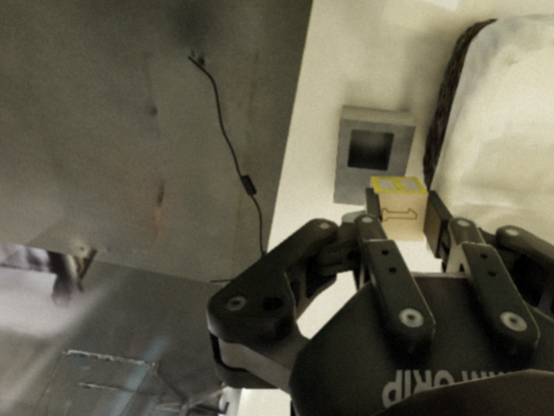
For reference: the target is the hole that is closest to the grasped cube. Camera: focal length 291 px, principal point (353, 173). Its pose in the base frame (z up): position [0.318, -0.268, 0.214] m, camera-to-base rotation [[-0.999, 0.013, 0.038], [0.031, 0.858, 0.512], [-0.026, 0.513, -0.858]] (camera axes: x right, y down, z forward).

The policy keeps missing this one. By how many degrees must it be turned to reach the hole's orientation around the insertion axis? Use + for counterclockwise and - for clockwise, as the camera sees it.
-5°
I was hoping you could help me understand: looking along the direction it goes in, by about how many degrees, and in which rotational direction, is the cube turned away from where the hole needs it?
5° counterclockwise
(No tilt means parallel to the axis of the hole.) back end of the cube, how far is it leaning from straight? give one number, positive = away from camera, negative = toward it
-14°
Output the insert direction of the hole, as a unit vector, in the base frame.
[0.00, 0.00, -1.00]
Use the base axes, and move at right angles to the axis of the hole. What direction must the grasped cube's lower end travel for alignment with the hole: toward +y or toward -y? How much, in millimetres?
-y, 16.7 mm
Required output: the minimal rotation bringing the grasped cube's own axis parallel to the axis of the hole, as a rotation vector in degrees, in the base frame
[-14, 2, 0]
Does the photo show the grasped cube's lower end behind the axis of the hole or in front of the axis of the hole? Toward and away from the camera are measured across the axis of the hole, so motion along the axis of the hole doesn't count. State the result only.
Behind
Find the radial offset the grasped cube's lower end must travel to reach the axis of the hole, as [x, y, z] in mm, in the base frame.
[14.0, -16.7, 0.0]
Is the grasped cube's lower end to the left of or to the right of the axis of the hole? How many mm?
Right, 12.2 mm
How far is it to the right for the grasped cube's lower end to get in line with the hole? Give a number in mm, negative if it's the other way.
-12.2
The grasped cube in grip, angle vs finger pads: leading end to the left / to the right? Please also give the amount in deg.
0°
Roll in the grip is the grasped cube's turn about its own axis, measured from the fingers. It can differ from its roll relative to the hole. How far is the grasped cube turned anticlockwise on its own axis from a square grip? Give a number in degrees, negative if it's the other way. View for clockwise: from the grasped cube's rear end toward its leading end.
1
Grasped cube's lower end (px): (392, 198)
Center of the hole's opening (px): (369, 150)
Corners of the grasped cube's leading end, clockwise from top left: (370, 175), (417, 176), (413, 219), (368, 218)
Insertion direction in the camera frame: [0.03, -0.51, 0.86]
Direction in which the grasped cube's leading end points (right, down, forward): [0.00, -0.29, 0.96]
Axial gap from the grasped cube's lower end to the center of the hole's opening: 37.2 mm
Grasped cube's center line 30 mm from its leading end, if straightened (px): (397, 228)
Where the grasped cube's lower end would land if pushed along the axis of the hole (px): (388, 169)
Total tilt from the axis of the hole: 14°
